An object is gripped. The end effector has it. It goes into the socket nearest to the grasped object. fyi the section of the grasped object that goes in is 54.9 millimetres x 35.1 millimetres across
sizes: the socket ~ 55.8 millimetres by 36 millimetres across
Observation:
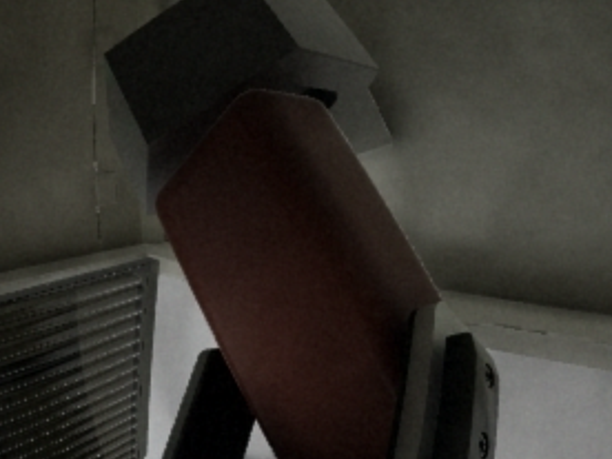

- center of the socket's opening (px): [261, 143]
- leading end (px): [228, 143]
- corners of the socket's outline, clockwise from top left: [281, 82], [346, 92], [247, 185], [177, 194]
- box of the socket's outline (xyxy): [177, 82, 346, 194]
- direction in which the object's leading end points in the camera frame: [-0.45, -0.85, 0.28]
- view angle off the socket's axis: 67.8°
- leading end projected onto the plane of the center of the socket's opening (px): [224, 136]

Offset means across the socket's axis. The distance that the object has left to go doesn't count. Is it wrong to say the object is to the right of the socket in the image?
Yes

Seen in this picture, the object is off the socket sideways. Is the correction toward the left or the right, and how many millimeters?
Toward the right, 8.9 mm

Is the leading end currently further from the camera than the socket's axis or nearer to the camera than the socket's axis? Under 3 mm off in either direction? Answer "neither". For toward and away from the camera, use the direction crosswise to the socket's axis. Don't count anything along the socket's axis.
nearer

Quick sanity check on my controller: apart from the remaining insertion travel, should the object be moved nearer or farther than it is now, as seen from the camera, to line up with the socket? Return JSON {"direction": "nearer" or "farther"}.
{"direction": "farther"}

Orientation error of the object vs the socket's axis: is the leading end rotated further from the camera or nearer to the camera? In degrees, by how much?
further, 2.8°

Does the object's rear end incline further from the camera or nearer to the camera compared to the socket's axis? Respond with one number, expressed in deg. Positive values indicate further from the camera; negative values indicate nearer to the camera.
-2.8

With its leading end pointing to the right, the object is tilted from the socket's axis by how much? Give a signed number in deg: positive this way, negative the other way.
1.2
